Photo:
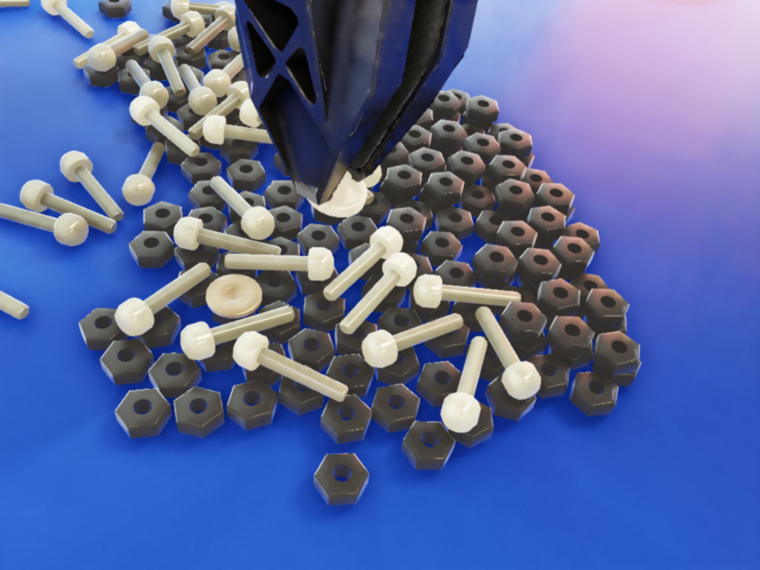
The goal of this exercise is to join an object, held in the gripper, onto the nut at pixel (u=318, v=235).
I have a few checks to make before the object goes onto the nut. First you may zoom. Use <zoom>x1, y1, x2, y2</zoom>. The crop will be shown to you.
<zoom>240, 110, 440, 310</zoom>
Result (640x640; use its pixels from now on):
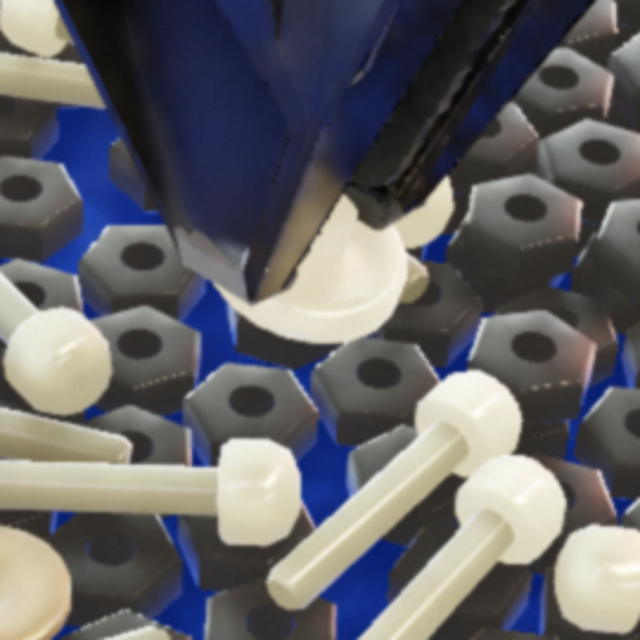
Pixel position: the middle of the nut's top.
(251, 401)
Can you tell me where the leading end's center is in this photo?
(303, 266)
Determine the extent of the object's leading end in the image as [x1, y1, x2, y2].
[204, 193, 399, 343]
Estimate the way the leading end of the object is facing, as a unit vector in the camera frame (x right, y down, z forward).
[-0.29, 0.59, 0.76]
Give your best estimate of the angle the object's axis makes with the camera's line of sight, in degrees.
46°
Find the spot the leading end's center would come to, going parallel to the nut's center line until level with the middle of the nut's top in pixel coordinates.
(289, 456)
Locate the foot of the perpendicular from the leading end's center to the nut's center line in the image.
(262, 211)
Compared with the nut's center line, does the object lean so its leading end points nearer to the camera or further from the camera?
further
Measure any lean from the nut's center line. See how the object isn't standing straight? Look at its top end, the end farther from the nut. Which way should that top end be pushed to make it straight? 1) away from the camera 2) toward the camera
1
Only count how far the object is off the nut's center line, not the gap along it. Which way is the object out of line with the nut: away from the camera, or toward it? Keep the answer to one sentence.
It is out of line toward the camera.
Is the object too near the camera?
Yes
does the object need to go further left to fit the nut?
yes
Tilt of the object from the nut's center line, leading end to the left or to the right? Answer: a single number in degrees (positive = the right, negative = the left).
-11
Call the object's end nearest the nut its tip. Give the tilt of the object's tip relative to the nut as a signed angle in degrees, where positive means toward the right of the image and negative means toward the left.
-11°
